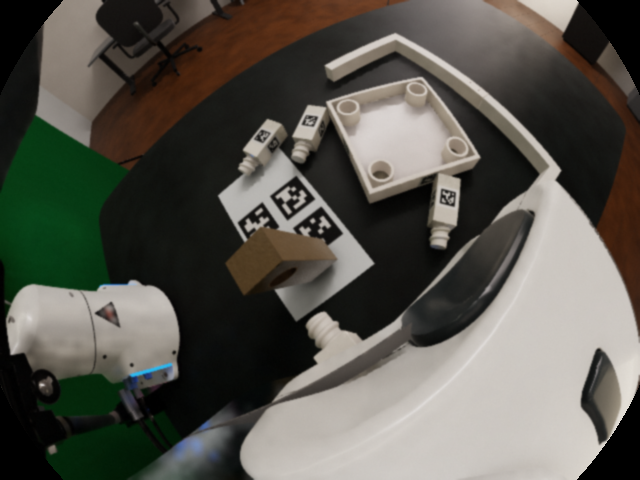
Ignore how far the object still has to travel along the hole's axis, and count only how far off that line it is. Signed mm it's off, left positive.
-2.1 mm
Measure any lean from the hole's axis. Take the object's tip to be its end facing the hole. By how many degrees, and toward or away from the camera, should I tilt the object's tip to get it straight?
20.1 degrees, toward the camera.
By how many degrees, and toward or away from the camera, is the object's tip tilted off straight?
20.1 degrees, away from the camera.
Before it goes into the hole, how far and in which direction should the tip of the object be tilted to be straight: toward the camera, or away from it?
20.1° toward the camera
